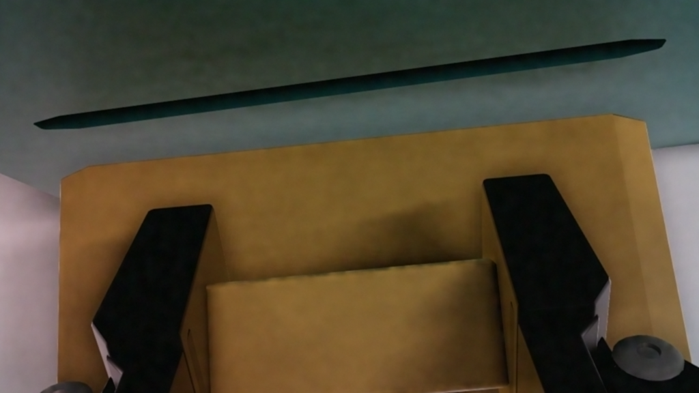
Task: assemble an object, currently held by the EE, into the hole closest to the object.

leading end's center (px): (347, 144)
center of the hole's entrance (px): (335, 87)
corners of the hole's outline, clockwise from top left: (26, 120), (671, 33), (658, 52), (48, 132)
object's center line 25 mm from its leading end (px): (365, 353)
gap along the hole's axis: 4.4 mm
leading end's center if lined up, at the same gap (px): (338, 124)
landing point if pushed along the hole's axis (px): (344, 110)
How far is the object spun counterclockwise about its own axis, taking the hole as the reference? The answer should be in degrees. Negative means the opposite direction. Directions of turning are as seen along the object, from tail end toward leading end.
-4
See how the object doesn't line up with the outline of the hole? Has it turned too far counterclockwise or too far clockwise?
clockwise
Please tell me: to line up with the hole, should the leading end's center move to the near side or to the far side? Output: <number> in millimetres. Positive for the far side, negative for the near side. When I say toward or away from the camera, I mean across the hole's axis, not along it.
-7.7
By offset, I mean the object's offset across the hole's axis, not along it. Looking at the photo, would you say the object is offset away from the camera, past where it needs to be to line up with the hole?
Yes
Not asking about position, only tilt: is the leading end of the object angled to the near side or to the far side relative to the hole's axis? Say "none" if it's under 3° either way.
none
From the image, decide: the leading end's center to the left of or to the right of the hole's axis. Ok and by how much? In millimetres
right, 0.7 mm
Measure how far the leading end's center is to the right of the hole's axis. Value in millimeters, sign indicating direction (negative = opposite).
+0.7
